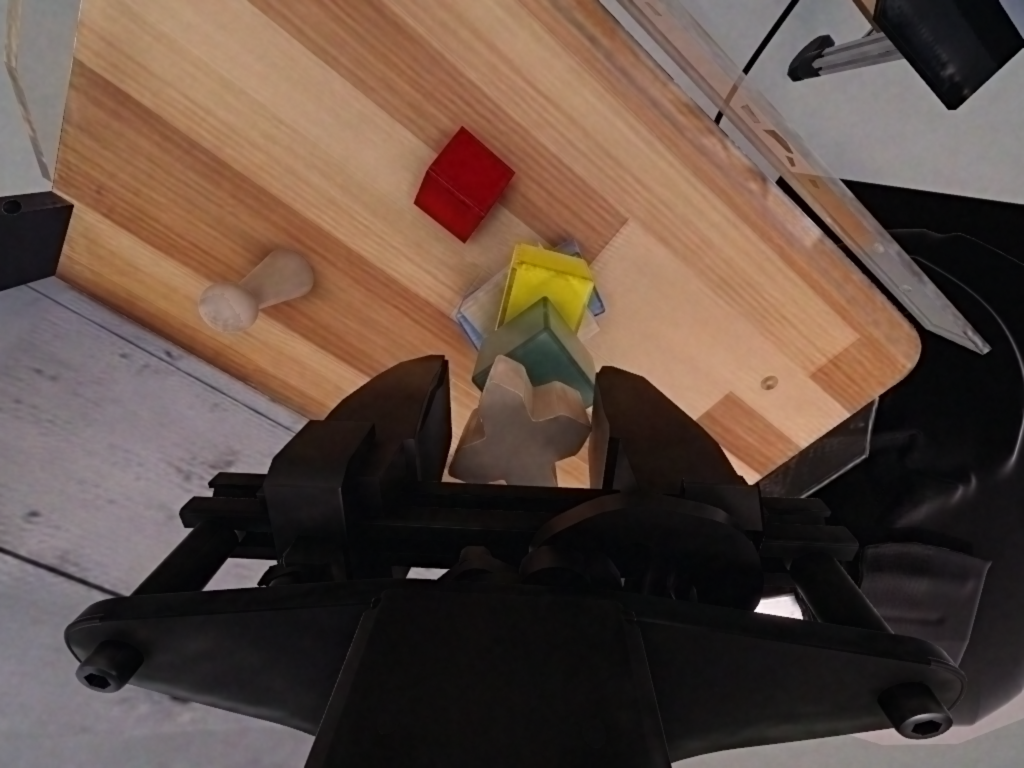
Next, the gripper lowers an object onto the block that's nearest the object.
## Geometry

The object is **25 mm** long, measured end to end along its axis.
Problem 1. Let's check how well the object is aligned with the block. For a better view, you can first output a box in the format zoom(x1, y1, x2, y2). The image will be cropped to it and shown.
zoom(400, 260, 710, 570)
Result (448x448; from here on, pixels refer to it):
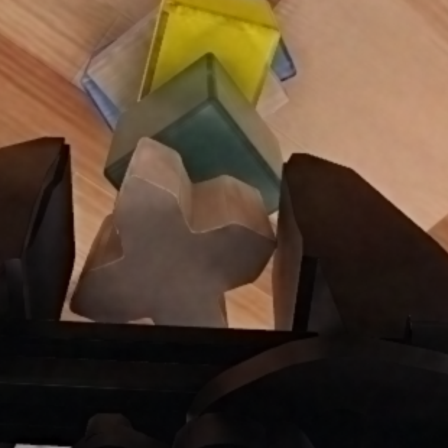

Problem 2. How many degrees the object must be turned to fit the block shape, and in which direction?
28° clockwise

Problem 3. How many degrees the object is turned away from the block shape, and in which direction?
28° counterclockwise

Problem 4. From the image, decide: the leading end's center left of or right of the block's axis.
Left

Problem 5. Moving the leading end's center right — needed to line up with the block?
Yes

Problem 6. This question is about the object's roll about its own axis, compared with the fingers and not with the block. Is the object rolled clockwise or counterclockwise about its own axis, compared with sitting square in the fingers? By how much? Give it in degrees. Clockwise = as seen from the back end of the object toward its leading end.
Clockwise, 23°

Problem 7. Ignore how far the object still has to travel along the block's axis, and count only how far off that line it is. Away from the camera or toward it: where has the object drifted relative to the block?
Toward it

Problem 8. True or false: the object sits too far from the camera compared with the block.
False

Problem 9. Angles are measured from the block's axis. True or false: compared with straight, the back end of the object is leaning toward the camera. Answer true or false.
true

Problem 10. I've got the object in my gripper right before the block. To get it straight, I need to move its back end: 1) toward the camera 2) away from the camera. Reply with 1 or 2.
2

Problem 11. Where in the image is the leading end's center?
[174, 219]

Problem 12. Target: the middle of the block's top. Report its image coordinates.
[198, 189]

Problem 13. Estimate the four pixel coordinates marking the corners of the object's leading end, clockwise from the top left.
[142, 134], [263, 189], [205, 297], [90, 247]

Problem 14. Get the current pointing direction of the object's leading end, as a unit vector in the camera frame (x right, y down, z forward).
[0.04, -0.29, 0.96]

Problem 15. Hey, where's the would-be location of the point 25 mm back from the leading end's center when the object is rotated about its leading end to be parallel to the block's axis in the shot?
[171, 308]

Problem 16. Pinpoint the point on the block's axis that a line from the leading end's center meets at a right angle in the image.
[199, 224]
